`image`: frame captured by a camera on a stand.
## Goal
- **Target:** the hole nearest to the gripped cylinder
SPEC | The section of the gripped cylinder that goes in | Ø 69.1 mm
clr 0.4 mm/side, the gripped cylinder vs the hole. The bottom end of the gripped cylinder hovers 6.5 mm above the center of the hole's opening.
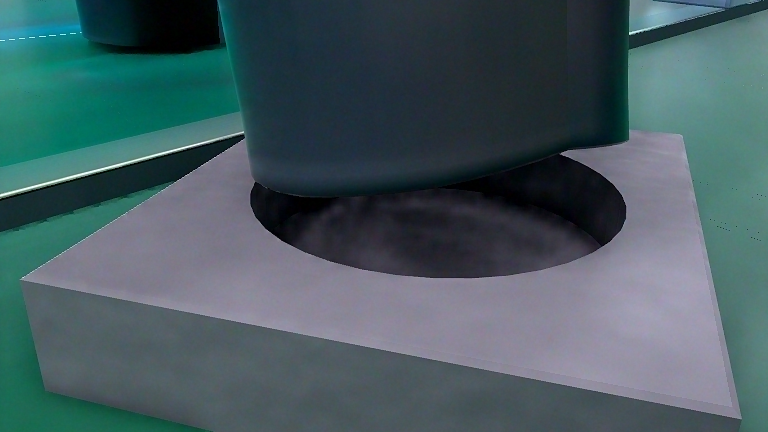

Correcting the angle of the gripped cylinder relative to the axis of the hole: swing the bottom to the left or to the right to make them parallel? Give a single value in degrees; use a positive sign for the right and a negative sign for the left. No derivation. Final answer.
-8
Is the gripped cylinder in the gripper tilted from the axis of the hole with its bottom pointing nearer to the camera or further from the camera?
Nearer
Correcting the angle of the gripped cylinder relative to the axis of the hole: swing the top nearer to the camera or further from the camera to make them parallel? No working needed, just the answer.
Nearer
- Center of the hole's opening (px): (435, 188)
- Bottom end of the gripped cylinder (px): (436, 155)
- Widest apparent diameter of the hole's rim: 377 px
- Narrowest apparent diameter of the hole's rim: 144 px
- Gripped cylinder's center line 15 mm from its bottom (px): (428, 74)
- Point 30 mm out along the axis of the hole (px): (442, 28)
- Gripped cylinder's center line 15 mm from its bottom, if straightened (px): (439, 76)
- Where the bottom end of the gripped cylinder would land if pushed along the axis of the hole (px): (434, 187)
